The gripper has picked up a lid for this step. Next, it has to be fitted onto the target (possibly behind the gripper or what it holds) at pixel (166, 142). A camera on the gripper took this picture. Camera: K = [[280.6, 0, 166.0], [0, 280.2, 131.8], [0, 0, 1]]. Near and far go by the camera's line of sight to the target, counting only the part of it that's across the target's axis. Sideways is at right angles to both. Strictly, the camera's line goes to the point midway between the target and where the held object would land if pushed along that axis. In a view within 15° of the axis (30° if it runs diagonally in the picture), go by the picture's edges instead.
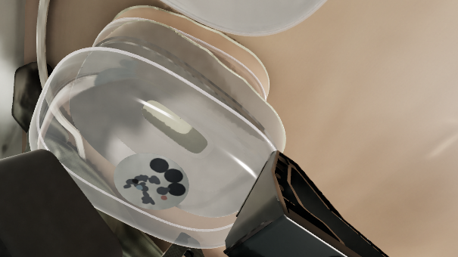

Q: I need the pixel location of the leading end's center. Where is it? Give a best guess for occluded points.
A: (158, 155)
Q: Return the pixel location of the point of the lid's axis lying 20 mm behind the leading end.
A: (151, 180)
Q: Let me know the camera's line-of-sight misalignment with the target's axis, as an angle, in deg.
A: 38°
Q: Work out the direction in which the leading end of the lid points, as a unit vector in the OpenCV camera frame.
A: [0.14, -0.55, 0.83]
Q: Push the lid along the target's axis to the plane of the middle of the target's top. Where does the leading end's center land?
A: (166, 139)
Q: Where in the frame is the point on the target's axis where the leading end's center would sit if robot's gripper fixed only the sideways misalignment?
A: (157, 158)
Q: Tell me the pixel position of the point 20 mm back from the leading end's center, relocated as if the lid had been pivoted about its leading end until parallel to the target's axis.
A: (145, 178)
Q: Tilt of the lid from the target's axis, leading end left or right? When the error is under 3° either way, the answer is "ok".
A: Left
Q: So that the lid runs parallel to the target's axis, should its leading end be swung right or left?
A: Right
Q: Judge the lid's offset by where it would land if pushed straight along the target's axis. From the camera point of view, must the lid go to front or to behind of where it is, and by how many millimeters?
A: To behind, 1.7 mm
